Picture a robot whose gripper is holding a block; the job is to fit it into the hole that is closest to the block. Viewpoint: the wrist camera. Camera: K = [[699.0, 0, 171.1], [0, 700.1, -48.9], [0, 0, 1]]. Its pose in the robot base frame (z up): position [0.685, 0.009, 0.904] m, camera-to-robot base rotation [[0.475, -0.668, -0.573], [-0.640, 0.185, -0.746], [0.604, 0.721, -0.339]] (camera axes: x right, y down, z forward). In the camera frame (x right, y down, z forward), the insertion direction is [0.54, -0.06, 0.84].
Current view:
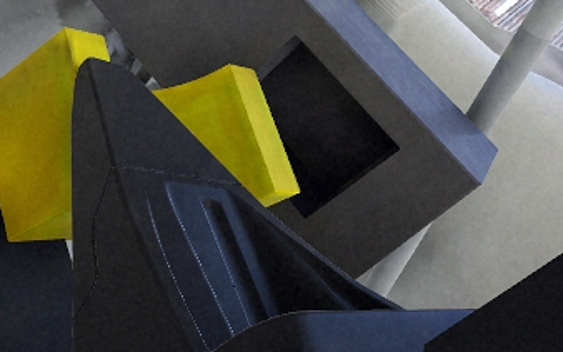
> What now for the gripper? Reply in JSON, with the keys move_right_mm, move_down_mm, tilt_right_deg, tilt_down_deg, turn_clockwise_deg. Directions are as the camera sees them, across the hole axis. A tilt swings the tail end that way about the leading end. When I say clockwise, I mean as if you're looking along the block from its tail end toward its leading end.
{"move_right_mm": 12.4, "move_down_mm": -4.2, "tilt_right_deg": 12, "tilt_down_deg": 17, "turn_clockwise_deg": -11}
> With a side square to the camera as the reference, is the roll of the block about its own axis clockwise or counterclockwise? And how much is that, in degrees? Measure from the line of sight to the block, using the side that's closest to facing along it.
counterclockwise, 28°
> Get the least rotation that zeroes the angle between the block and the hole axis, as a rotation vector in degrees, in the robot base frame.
[20, -4, 4]
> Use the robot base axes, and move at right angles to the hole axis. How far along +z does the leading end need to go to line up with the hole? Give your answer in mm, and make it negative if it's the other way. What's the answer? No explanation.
6.0
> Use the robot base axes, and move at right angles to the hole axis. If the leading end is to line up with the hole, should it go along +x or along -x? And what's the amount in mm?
+x, 11.5 mm
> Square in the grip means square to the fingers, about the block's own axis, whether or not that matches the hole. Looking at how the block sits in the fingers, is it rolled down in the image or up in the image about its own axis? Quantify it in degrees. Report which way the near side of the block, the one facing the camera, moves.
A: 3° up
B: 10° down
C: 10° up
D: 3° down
B
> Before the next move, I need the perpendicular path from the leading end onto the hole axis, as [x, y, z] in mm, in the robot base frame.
[11.5, -2.2, 6.0]
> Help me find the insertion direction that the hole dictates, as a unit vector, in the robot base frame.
[-0.19, -0.98, 0.00]
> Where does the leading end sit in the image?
[233, 151]
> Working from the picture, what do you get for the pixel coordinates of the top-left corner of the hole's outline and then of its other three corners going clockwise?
[293, 31], [400, 147], [309, 224], [216, 110]
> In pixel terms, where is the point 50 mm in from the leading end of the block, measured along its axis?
[80, 138]
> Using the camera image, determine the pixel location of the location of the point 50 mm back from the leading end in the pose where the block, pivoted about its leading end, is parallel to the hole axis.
[111, 229]
